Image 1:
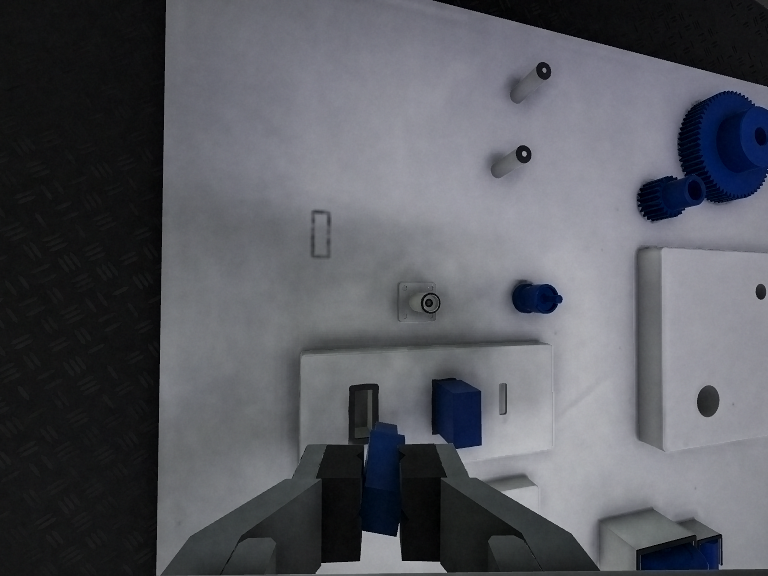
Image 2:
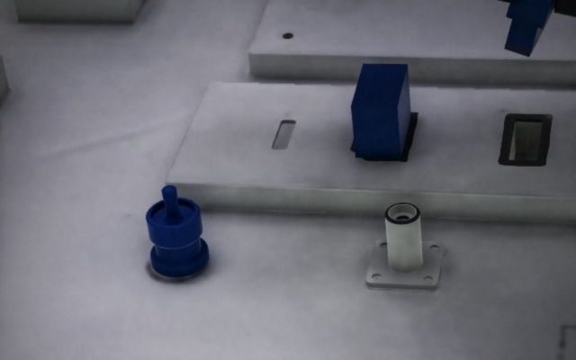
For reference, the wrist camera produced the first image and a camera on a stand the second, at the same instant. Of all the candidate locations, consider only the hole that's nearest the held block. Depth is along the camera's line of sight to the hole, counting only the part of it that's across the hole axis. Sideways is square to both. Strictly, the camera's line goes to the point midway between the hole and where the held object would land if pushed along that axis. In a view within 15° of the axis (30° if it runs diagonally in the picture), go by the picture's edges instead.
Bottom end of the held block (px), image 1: (381, 453)
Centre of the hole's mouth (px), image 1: (363, 414)
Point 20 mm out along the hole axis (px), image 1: (374, 436)
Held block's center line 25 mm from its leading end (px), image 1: (380, 508)
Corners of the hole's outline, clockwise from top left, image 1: (354, 390), (373, 389), (372, 437), (354, 439)
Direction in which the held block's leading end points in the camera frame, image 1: [0.00, 0.03, 1.00]
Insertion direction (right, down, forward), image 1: [-0.25, 0.01, 0.97]
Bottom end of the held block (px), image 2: (526, 35)
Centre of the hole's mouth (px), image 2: (525, 139)
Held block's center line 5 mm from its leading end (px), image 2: (530, 18)
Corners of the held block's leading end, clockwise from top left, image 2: (522, 14), (547, 22), (529, 57), (504, 48)
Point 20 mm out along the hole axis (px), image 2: (524, 73)
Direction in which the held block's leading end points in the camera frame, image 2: [-0.15, 0.78, 0.61]
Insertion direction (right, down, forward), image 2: [0.09, 0.82, 0.57]
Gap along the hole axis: 31.2 mm
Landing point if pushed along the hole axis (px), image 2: (527, 139)
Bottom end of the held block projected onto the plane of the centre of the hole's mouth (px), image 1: (362, 414)
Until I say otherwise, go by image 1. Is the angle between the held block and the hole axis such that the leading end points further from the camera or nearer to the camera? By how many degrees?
Further, 7 deg
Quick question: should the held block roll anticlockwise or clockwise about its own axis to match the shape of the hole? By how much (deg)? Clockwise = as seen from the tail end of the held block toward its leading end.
Anticlockwise, 10 deg
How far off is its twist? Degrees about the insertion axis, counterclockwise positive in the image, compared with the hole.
-10
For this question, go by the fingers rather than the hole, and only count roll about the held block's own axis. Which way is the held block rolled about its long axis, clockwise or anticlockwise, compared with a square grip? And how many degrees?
Clockwise, 10 deg
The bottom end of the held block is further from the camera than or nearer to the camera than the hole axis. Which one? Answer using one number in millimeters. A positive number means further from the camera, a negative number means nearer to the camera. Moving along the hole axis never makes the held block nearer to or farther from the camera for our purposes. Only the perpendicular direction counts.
-0.3
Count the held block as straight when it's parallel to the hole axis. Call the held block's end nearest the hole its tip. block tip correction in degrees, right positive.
-13
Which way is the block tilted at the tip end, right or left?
Right
